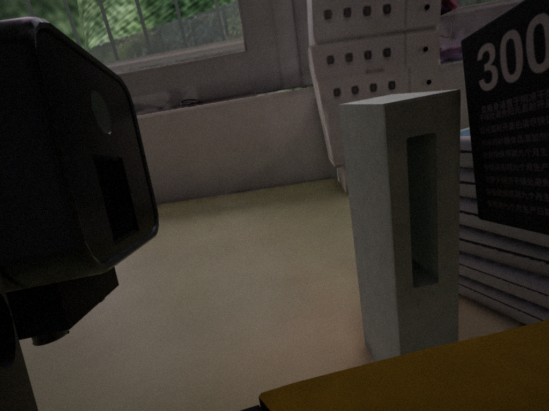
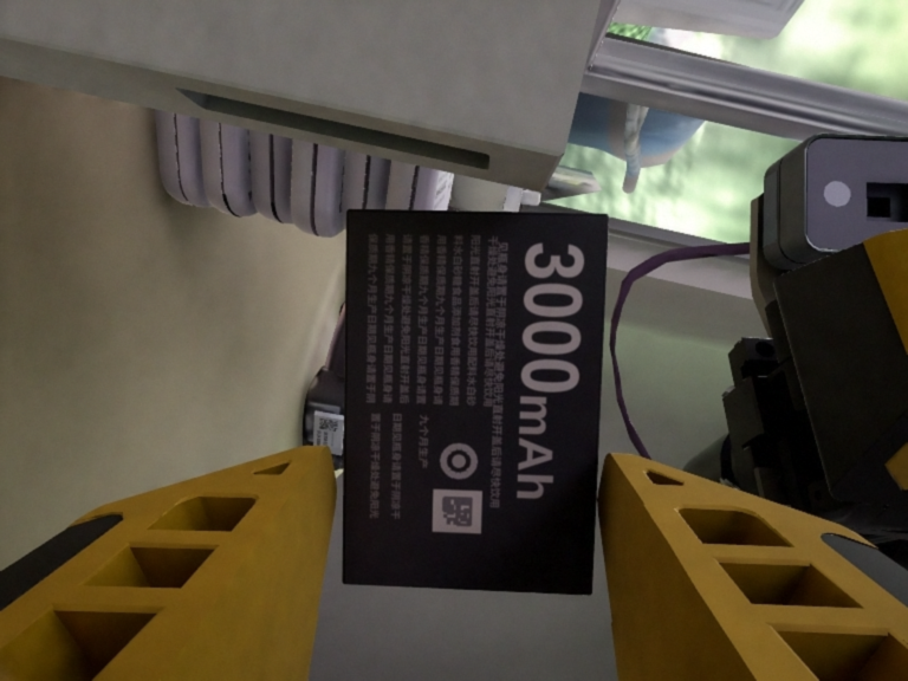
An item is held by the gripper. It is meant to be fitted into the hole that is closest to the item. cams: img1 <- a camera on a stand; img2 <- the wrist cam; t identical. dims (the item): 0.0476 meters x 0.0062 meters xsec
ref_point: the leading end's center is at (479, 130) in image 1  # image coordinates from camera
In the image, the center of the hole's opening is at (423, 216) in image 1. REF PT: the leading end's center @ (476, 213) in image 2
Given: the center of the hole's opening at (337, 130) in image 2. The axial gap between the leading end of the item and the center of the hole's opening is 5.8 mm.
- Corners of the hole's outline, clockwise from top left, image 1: (406, 137), (436, 132), (438, 283), (413, 288)
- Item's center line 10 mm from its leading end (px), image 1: (509, 125)
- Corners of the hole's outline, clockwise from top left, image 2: (172, 86), (489, 154), (488, 170), (203, 108)
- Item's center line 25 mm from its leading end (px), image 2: (472, 347)
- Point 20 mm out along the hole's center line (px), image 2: (312, 252)
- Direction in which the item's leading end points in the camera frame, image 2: [0.03, -1.00, -0.06]
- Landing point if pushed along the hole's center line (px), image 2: (483, 182)
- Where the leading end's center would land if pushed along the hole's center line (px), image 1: (465, 129)
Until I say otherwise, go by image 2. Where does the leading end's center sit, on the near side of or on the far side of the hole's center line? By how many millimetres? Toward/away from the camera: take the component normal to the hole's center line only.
8.2 mm to the far side
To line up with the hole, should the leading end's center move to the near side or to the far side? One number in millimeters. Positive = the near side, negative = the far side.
8.2
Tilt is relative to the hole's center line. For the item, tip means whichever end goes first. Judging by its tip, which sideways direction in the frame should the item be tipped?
Right
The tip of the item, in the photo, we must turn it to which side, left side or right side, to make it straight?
right
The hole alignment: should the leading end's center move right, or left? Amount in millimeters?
26.2 mm left
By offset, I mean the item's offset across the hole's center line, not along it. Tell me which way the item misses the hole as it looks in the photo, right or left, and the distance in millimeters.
Right, 26.2 millimeters
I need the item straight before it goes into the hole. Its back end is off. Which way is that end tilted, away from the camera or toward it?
Toward the camera.
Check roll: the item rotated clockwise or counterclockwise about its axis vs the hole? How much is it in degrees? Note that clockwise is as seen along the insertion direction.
1 degree clockwise
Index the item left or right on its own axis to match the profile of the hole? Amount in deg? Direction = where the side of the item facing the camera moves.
1 degree left
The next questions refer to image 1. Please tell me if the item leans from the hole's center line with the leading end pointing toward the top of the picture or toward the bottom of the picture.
Down
